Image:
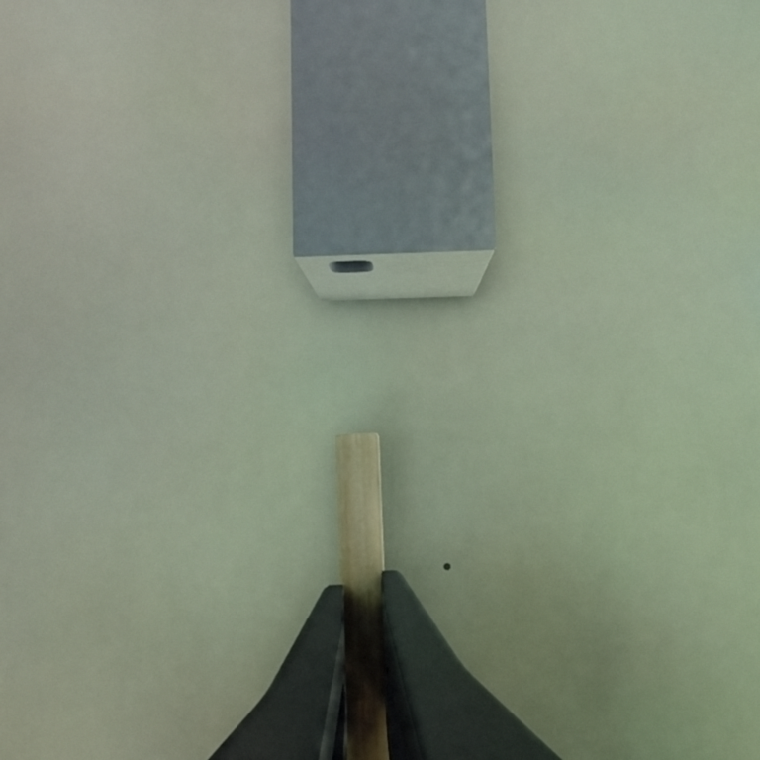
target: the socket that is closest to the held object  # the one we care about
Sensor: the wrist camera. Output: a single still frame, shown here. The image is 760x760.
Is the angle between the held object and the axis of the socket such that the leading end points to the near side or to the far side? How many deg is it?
0°
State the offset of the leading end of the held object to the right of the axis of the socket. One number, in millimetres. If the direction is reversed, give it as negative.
0
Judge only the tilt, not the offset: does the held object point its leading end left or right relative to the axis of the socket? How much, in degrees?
1° left
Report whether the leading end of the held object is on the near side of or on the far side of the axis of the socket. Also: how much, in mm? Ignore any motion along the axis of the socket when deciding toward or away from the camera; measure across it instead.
2 mm to the near side
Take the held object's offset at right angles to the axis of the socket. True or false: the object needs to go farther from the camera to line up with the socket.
True
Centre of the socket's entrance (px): [351, 267]
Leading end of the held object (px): [357, 434]
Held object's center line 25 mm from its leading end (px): [362, 578]
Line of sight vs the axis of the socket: 74°
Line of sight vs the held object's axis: 89°
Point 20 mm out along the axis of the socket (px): [353, 373]
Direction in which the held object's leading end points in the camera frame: [-0.04, -0.99, 0.10]
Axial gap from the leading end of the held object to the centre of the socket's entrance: 31 mm
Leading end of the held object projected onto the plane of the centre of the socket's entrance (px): [353, 263]
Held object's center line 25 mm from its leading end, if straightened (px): [360, 578]
